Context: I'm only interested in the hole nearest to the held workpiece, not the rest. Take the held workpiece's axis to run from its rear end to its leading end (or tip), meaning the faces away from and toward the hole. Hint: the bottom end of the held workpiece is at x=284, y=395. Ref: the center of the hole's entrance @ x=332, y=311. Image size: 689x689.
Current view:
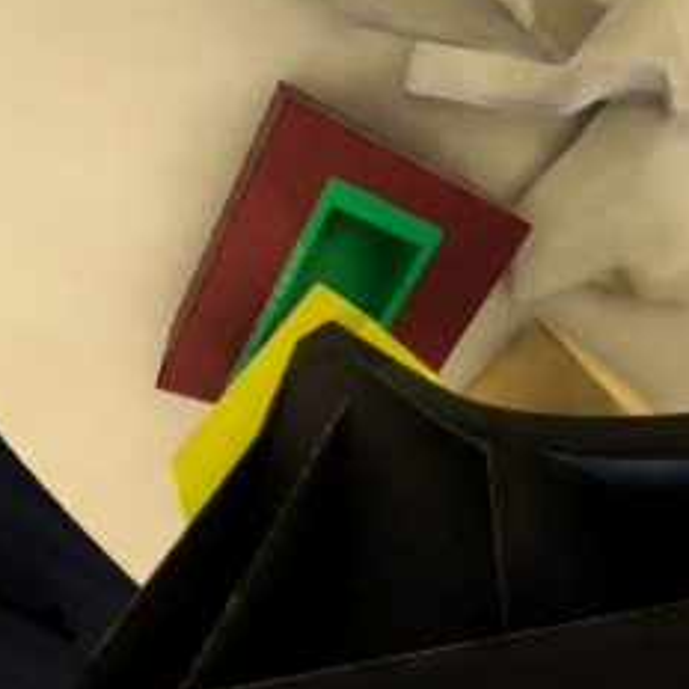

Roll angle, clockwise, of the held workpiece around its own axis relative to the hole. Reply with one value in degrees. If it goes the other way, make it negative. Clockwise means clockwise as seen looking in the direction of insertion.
+19
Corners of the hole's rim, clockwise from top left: x=331, y=204, x=422, y=246, x=333, y=399, x=245, y=372
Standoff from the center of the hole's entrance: 25 mm
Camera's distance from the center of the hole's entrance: 17.1 cm
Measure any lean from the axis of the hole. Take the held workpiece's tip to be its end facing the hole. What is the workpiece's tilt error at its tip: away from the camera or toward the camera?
The tip is off by 7° away from the camera.
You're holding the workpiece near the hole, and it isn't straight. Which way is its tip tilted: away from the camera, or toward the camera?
away
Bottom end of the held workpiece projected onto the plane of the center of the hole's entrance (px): x=280, y=346
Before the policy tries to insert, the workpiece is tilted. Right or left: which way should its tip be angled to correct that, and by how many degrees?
Right, 17 degrees
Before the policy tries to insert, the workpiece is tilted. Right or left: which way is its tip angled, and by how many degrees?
Left, 17 degrees
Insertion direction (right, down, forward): [-0.22, -0.45, 0.87]
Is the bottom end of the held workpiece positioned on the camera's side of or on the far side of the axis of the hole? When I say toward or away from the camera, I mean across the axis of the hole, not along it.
Far side
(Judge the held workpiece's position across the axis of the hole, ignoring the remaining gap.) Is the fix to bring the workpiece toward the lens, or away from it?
Toward the lens, 9 mm.
